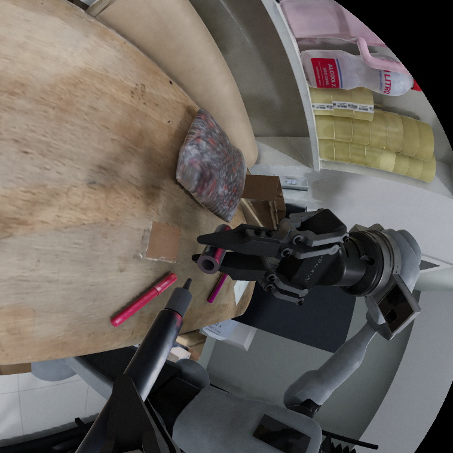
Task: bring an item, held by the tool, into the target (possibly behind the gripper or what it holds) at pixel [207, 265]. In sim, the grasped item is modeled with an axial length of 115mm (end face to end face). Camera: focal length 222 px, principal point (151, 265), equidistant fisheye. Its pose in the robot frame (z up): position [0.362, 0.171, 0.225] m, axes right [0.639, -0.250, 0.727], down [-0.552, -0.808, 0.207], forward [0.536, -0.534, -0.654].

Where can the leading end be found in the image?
(189, 279)

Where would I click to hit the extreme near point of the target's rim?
(210, 260)

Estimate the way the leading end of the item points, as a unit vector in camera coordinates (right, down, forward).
[0.44, -0.65, 0.62]

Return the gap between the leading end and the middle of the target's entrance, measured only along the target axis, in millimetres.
20.5 mm

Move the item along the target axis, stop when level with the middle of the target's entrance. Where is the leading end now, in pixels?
(201, 259)

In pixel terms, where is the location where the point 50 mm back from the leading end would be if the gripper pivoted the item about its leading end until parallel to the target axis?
(148, 346)

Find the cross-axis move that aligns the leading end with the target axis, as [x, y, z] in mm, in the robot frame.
[0.9, -3.7, 4.3]

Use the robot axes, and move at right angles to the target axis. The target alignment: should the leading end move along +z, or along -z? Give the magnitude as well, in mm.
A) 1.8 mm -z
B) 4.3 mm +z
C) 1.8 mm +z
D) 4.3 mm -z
B

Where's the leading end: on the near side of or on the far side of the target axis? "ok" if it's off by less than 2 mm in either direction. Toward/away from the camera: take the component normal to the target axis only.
ok

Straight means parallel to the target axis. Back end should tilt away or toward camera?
toward

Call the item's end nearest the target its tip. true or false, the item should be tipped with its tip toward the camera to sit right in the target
false

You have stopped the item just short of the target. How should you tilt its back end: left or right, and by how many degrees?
Left, 4°

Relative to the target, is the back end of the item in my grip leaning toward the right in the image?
Yes

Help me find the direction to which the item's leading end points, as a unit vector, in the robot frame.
[0.97, 0.09, -0.22]
